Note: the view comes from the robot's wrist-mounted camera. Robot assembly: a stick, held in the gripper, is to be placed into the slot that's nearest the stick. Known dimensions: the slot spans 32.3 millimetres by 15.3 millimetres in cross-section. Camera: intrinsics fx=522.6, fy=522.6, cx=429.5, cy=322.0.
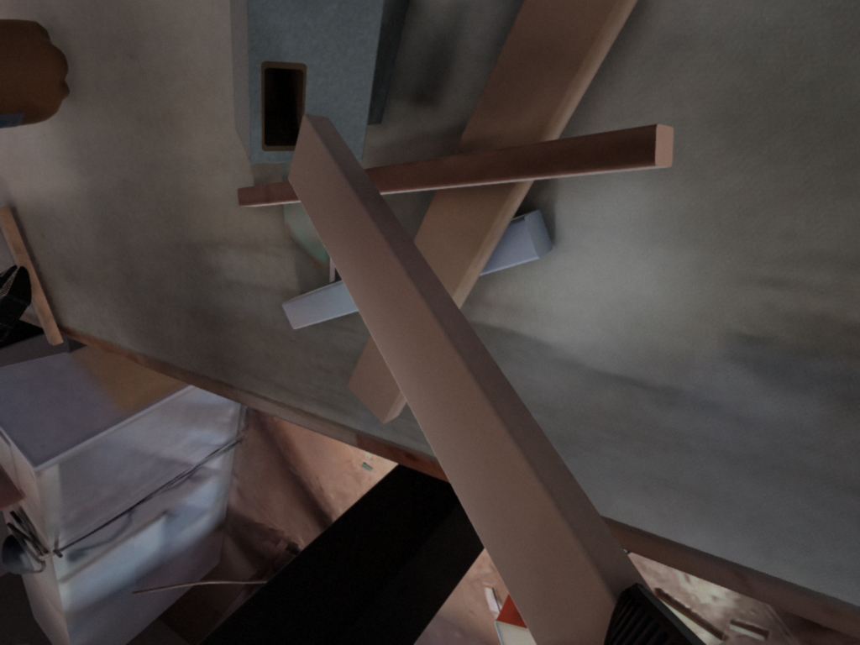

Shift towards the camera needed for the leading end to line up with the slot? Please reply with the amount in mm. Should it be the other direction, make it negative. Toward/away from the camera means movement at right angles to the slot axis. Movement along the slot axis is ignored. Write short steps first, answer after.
Leading end at (308, 149), slot at (283, 109)
Gap along the axis ≈ 33.8 mm
Pushed straight in, it lands at (284, 108)
Its miss has a component of 0.1 px closer to the camera
Scale that way ≈ 2.39 px/mm
Offset = 0.1 / 2.39 = 0.0 mm
Answer: 0.0
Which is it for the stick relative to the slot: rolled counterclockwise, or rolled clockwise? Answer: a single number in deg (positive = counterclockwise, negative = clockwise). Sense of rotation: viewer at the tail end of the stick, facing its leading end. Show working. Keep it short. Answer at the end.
Across its leading end, its midline runs from (295, 147) to (320, 151)
Matched to the slot, that would run from (294, 150) to (320, 149)
So it's rolled about 10° clockwise
Answer: -10
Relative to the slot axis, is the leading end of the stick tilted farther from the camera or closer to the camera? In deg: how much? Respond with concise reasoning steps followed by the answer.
Leading end at (308, 149)
50 mm back along its center line: (357, 232)
If it were straight, that would be at (353, 227)
The difference has a component of 5.9 px farther from the camera
At about 2.4 px/mm, that's 5.9 / 2.4 = 2.5 mm
Its tail end leans asin(2.5 / 50) = 3° that way, so its leading end points closer to the camera
Answer: Closer, 3 deg
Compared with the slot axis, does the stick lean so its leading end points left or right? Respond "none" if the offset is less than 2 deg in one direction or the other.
none
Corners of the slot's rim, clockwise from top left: (264, 67), (303, 69), (300, 145), (264, 146)
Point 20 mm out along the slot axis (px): (296, 132)
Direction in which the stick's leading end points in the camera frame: [-0.45, -0.71, 0.54]
